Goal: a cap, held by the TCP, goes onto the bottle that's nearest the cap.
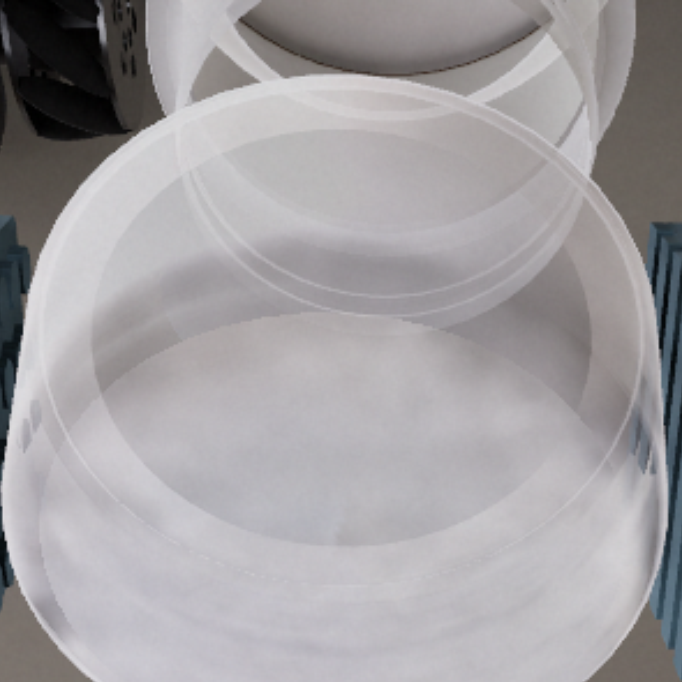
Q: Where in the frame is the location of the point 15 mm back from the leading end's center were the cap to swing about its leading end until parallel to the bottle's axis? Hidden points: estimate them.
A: [332, 508]
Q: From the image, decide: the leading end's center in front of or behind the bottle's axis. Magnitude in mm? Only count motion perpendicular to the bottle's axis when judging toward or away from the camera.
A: 0.6 mm behind
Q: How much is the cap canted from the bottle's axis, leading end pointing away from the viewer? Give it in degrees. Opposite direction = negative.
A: 1
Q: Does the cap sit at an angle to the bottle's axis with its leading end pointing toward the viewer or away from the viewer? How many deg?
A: 1° away
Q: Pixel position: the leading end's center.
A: [339, 361]
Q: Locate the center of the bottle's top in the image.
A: [384, 146]
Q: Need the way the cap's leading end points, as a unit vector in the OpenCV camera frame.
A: [0.04, -0.72, 0.69]
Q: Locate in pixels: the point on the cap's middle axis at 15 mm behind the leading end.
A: [333, 503]
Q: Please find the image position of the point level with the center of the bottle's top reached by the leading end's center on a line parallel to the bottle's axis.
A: [350, 152]
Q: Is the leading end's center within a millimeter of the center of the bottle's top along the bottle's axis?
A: no
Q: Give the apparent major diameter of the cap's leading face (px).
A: 626
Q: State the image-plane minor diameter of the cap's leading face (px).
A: 520
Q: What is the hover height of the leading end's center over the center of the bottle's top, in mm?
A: 27.4
